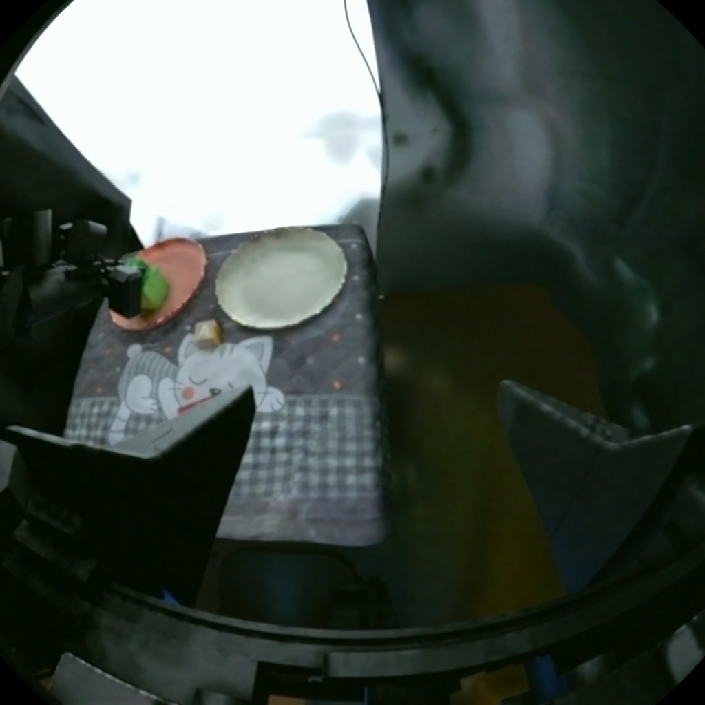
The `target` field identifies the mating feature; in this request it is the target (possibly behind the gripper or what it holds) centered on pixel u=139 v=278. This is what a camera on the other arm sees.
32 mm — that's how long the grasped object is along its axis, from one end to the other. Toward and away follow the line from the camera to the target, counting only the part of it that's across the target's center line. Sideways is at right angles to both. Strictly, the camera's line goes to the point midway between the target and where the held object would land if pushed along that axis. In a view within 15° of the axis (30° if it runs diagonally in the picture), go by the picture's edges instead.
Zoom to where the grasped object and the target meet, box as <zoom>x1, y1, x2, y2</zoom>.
<zoom>100, 220, 200, 320</zoom>
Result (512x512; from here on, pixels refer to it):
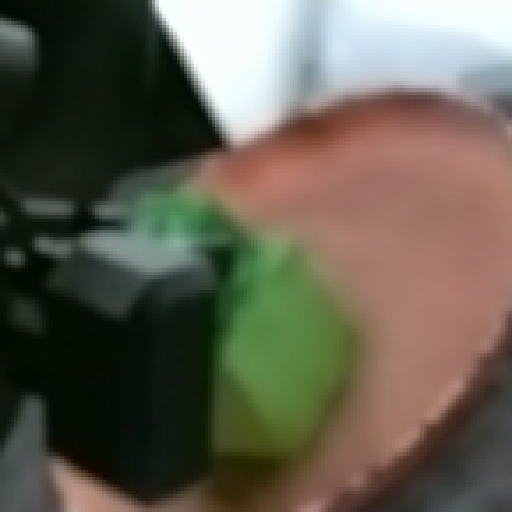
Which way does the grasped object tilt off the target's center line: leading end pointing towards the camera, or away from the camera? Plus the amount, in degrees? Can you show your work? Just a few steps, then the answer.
If it were straight, the grasped object would be seen about 55° from end-on
It's seen about 46° from end-on
Its upper end leans 55 - 46 = 9° towards the camera, so its leading end points away from the camera
Final answer: Away, 9°
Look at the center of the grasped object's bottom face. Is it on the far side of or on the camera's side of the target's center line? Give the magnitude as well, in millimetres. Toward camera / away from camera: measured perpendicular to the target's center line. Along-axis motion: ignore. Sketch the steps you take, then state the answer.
Leading end at [208, 288], target at [205, 295]
Gap along the axis ≈ 5.6 mm
Pushed straight on, it lands at [217, 299]
Its miss has a component of 10.6 px towards the camera
Scale that way ≈ 1.73 px/mm
Offset = 10.6 / 1.73 = 6.1 mm
Final answer: Camera's side, 6.1 mm
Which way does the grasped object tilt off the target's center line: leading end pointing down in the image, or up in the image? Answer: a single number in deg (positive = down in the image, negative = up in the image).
-6
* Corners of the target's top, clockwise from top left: [188, 235], [294, 235], [224, 362], [118, 357]
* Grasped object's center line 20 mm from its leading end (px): [176, 257]
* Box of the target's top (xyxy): [118, 235, 294, 362]
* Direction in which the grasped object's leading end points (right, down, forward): [-0.03, 0.28, 0.96]
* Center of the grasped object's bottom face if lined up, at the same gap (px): [196, 284]
